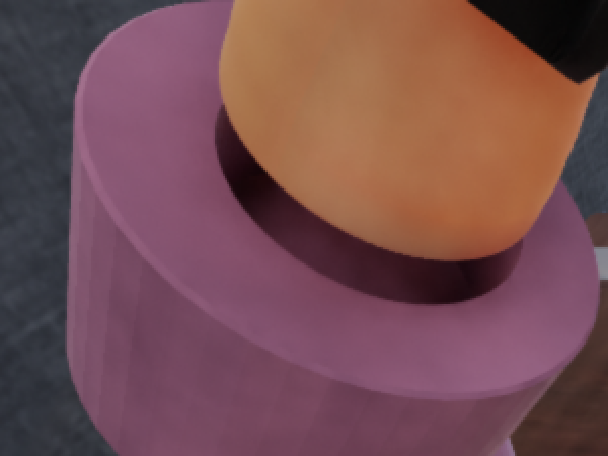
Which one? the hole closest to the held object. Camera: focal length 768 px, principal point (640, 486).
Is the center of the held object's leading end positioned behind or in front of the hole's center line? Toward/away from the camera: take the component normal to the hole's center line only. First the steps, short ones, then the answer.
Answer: Leading end at (394, 143), hole at (385, 186)
Gap along the axis ≈ 7.8 mm
Pushed straight in, it lands at (374, 192)
Its miss has a component of 10.8 px toward the viewer
Scale that way ≈ 5.11 px/mm
Offset = 10.8 / 5.11 = 2.1 mm
Final answer: In front
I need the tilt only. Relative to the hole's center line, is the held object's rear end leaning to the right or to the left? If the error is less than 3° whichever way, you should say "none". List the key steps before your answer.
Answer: Leading end at (394, 143)
10 mm back along its center line: (425, 70)
If it were straight, that would be at (424, 70)
The difference has a component of 1.0 px to the right
At about 10.43 px/mm, that's 1.0 / 10.43 = 0.1 mm
Its rear end leans asin(0.1 / 10) = 1° that way, so its leading end points to the left
Final answer: none
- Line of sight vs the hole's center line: 52°
